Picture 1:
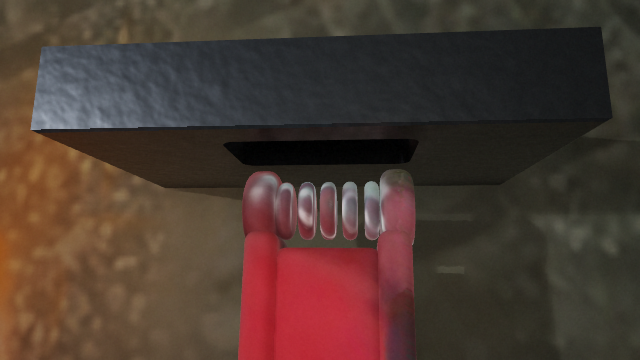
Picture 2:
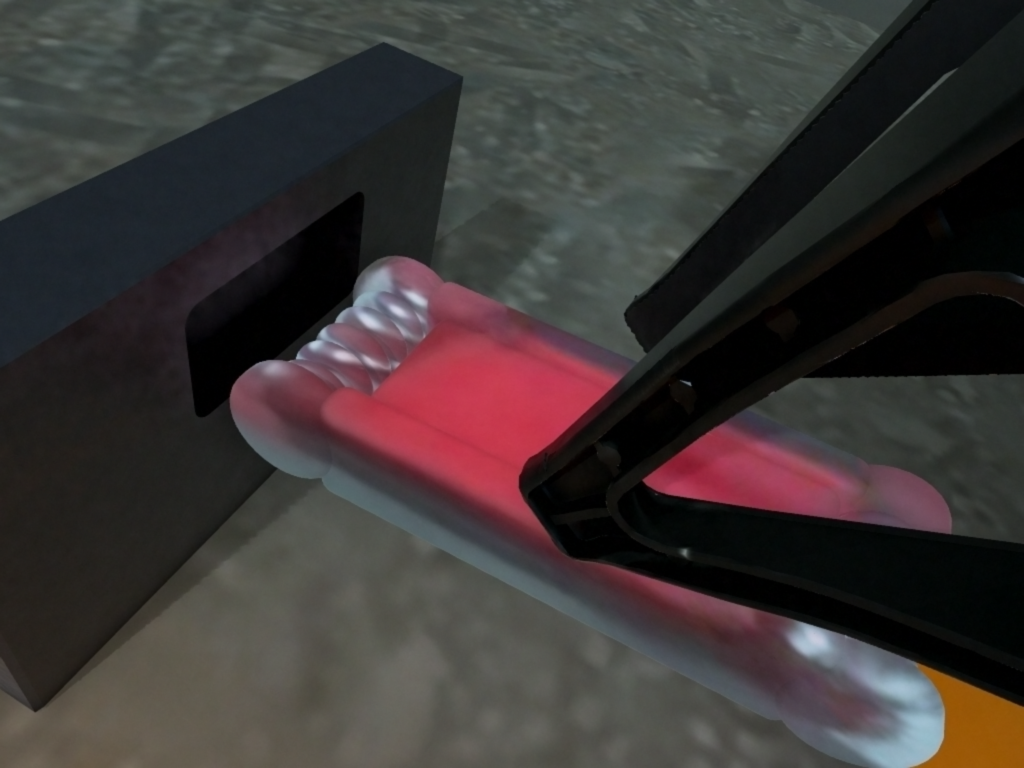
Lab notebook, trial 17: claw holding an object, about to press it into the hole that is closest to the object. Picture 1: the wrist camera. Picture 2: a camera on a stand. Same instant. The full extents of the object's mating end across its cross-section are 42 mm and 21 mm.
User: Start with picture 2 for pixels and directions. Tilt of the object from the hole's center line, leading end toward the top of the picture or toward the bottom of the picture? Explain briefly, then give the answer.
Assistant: Leading end at x=303, y=336
30 mm back along its center line: x=450, y=405
If it were straight, that would be at x=449, y=412
The difference has a component of 6.9 px toward the top of the picture
At about 5.87 px/mm, that's 6.9 / 5.87 = 1.2 mm
Its rear end leans asin(1.2 / 30) = 2° that way, so its leading end points toward the bottom of the picture
Answer: Down
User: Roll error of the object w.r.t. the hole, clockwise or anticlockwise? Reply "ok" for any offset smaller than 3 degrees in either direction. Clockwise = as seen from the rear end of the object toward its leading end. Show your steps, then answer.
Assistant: Across its leading end, its midline runs from x=223, y=407 to x=368, y=279
Matched to the hole, that would run from x=223, y=405 to x=368, y=281
So it's rolled about 1° anticlockwise
Answer: ok
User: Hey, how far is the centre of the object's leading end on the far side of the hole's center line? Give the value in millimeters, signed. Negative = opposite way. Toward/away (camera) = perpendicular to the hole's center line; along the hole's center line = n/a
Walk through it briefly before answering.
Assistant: Picture 2: leading end at x=303, y=336, hole at x=286, y=298
Picture 1: leading end at x=330, y=171, hole at x=322, y=153
Let g be the gap along the axis, d the offset away from picture 2's camera, and s the offset downward in picture 2
s ≈ 4.4 mm
In picture 2 it looks 5.7 mm out along the axis: 0.89 g + 0.46 d - 0.01 s = 5.7
In picture 1 it looks 2.0 mm across the axis (right is positive): 0.72 d - 0.69 s = 2.0
Solving: g = 2.8 mm, d = 7.0 mm
Answer: 7.0
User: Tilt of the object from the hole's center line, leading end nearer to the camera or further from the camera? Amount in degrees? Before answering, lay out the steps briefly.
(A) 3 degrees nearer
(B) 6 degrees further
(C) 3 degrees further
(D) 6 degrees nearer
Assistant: If it were straight, the object would be seen about 65° from end-on
It's seen about 62° from end-on
Its rear end leans 65 - 62 = 3° nearer to the camera, so its leading end points further from the camera
Answer: C
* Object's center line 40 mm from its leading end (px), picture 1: x=328, y=331
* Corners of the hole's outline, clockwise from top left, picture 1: x=219, y=142, x=420, y=138, x=408, y=163, x=244, y=165
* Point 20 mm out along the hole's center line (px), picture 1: x=322, y=234
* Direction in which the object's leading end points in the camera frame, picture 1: [0.01, -0.97, 0.26]
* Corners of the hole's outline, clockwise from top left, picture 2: x=182, y=313, x=365, y=185, x=356, y=288, x=196, y=425
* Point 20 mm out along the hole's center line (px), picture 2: x=386, y=350
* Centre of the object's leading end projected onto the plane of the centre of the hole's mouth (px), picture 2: x=291, y=329
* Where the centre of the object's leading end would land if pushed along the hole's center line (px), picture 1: x=330, y=161
